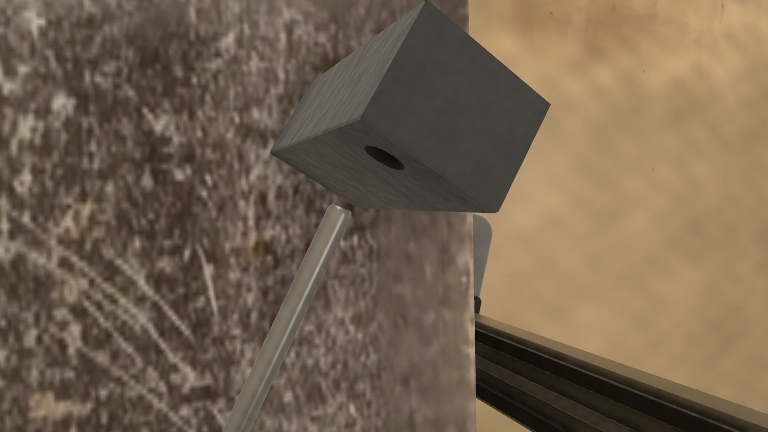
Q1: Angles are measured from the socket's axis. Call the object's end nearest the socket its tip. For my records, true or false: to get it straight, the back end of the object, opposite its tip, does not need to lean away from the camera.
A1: True
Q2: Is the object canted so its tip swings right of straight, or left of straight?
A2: Left
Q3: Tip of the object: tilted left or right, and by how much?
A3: Left by 3°
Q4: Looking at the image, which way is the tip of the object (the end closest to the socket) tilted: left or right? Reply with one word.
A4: left
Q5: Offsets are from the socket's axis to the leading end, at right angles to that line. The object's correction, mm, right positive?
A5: 2.4 mm
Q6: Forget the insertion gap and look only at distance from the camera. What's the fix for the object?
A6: Move it toward the camera.
